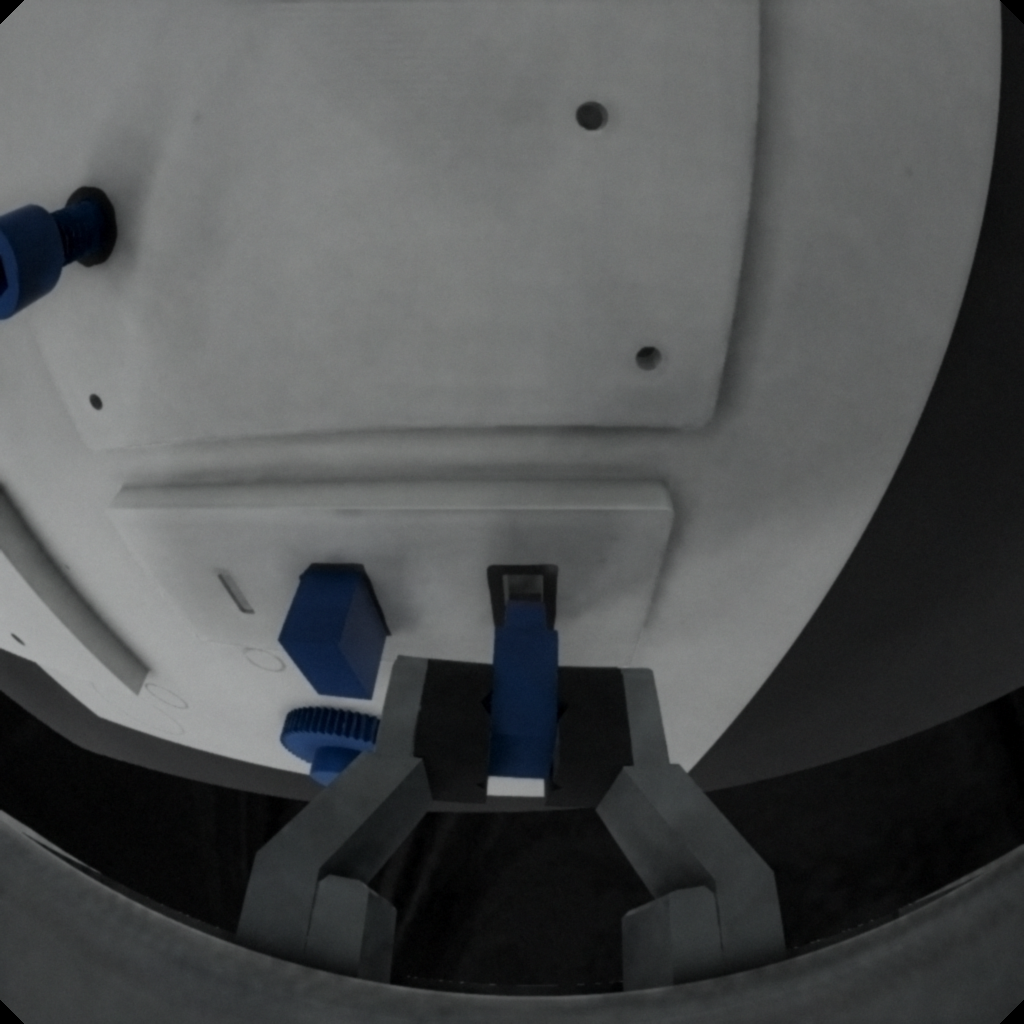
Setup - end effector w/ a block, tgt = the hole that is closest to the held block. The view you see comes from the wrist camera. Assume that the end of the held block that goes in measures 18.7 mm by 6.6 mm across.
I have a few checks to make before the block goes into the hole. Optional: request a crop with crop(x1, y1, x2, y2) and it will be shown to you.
crop(320, 510, 640, 830)
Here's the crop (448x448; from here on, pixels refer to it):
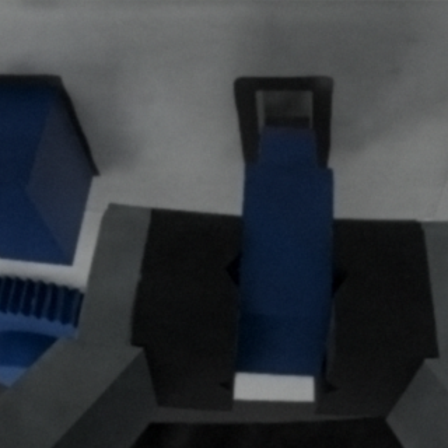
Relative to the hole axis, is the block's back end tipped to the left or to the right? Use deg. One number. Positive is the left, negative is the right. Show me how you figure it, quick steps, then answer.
Leading end at (282, 187)
20 mm back along its center line: (280, 300)
If it were straight, that would be at (277, 332)
The difference has a component of 2.2 px to the right
At about 9.1 px/mm, that's 2.2 / 9.1 = 0.2 mm
Its back end leans asin(0.2 / 20) = 1° that way, so its leading end points to the left
Final answer: -1
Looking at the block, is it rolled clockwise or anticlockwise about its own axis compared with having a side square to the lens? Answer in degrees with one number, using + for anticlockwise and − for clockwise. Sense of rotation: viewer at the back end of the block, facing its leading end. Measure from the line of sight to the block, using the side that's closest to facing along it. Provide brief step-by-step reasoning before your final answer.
Across its leading end, its midline runs from (256, 185) to (307, 188)
Square to the camera, that would run from (256, 187) to (307, 187)
So it's rolled about 4° clockwise
Final answer: -4
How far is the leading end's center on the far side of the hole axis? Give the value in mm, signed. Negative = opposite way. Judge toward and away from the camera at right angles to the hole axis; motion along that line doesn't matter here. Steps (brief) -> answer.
Leading end at (282, 187), hole at (285, 135)
Gap along the axis ≈ 8.6 mm
Pushed straight in, it lands at (283, 134)
Its miss has a component of 1.1 px nearer to the camera
Scale that way ≈ 4.27 px/mm
Offset = 1.1 / 4.27 = 0.3 mm
Final answer: -0.3
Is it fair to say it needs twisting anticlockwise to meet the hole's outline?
Yes
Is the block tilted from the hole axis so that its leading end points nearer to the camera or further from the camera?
Further
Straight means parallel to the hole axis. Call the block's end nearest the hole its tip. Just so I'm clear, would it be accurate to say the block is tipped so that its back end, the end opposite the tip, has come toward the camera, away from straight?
Yes
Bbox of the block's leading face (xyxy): [252, 125, 315, 241]
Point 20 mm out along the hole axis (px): (281, 266)
